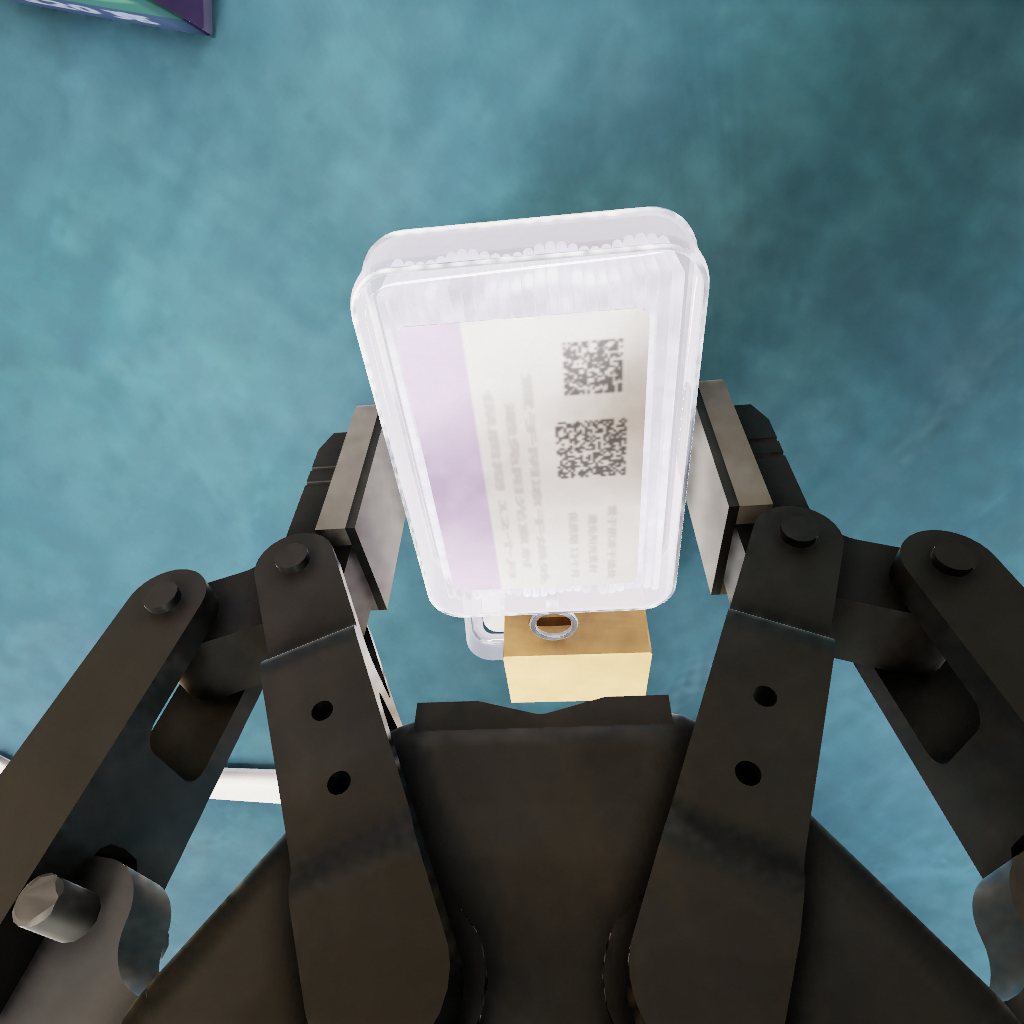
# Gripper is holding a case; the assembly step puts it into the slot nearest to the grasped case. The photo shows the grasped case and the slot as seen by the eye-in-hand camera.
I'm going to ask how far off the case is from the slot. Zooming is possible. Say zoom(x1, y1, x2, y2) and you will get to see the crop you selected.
zoom(450, 510, 630, 690)
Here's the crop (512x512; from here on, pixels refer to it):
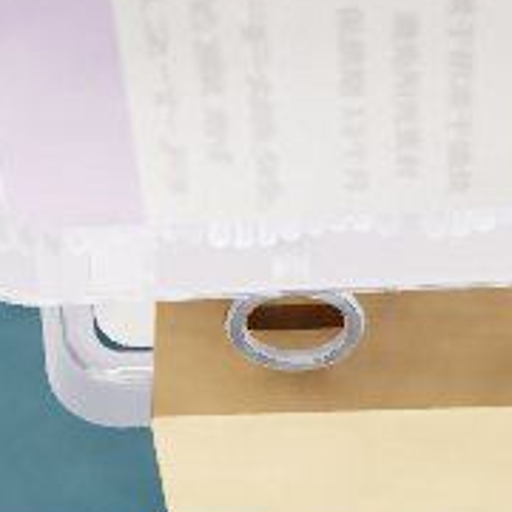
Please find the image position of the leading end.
[298, 366]
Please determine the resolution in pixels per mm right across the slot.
10.4
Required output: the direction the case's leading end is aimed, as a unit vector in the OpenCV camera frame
[0.10, 0.75, 0.65]
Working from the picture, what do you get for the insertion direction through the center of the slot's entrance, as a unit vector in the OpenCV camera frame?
[0.08, 0.67, 0.74]
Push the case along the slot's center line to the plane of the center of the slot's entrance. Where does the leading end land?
[299, 373]
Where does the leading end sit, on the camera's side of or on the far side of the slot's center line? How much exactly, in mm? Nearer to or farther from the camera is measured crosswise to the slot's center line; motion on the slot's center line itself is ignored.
Camera's side, 6.2 mm
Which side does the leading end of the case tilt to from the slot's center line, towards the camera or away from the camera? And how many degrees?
Towards, 7 degrees
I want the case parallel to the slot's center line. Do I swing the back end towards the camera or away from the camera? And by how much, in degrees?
Towards, 7 degrees
